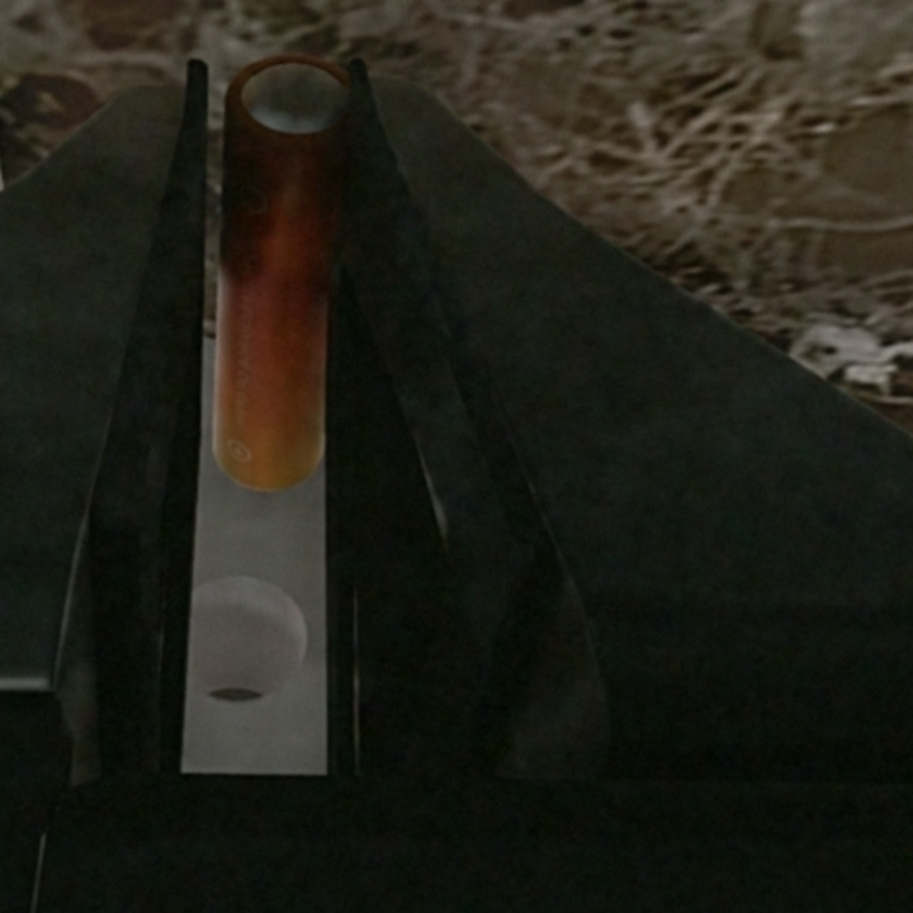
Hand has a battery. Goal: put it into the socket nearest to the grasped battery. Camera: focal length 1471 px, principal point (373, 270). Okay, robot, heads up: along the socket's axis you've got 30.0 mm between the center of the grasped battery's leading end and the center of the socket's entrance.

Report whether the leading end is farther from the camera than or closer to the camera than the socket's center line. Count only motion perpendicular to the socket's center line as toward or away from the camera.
Farther

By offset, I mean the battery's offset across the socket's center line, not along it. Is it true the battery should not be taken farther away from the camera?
Yes

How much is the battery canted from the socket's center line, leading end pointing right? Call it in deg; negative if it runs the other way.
-0.6

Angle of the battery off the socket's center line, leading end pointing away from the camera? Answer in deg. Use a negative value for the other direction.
-0.2

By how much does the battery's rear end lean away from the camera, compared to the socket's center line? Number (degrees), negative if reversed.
0.2
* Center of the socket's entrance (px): (237, 636)
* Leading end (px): (267, 455)
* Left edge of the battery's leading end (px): (213, 452)
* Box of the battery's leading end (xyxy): [213, 412, 320, 500]
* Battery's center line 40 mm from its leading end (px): (293, 133)
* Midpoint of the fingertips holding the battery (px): (289, 158)
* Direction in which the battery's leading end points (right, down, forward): [-0.10, 0.68, 0.73]
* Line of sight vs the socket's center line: 28.5°
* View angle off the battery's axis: 35.6°
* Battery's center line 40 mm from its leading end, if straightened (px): (287, 134)
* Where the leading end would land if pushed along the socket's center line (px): (257, 617)
